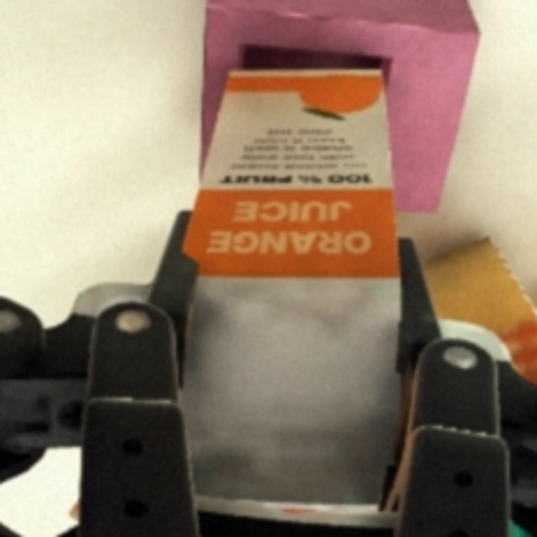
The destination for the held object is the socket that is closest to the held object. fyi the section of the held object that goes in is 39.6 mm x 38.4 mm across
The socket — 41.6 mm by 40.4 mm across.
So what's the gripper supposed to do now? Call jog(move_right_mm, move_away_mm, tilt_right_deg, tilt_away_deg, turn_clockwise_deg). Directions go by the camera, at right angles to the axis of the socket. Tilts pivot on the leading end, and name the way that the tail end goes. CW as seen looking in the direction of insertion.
jog(0.0, 0.2, 0, 0, 7)
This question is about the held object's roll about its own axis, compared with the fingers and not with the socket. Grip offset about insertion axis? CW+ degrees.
-9°
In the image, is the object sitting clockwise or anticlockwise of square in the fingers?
anticlockwise
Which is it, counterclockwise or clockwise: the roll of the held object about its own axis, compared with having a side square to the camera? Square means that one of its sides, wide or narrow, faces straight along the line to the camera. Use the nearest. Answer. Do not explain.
Counterclockwise
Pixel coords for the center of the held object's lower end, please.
(306, 134)
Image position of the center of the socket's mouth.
(307, 116)
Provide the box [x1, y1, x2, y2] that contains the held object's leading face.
[228, 69, 381, 192]
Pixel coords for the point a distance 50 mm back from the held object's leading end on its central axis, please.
(296, 269)
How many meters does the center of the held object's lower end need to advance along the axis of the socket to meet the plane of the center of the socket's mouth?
0.009 m
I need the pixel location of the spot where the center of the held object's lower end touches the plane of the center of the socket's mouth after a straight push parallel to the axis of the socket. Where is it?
(307, 115)
